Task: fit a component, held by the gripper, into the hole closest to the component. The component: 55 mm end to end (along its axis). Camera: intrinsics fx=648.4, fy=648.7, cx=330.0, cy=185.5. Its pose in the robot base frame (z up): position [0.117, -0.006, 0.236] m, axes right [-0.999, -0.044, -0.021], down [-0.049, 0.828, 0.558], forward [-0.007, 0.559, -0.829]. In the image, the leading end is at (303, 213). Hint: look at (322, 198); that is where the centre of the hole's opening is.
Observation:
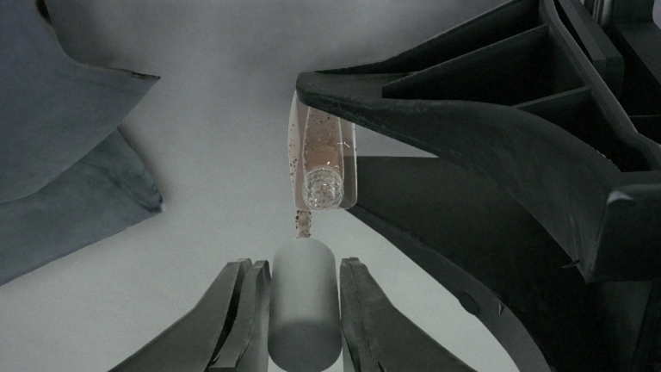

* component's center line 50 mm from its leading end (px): (304, 335)
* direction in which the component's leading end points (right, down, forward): [-0.04, -0.45, 0.89]
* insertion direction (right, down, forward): [0.02, -0.56, 0.83]
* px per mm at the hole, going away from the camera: 2.9
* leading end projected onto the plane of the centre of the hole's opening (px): (305, 190)
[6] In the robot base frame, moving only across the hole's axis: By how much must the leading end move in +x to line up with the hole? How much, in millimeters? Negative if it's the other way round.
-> -5
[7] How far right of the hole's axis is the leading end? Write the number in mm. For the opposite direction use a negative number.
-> -5
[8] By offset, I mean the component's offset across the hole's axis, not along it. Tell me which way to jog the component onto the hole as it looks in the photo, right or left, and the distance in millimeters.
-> Right, 5 millimeters
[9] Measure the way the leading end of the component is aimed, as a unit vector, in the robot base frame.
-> [0.06, 0.13, -0.99]
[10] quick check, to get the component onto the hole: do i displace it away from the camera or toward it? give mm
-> away from the camera, 2 mm
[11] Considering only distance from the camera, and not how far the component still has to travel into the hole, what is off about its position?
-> It is too close to the camera
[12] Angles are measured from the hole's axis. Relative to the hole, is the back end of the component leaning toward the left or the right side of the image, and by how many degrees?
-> Toward the right side, 3 degrees
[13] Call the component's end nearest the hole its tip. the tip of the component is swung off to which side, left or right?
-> left
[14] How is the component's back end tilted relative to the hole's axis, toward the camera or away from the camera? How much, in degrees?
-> toward, 8°
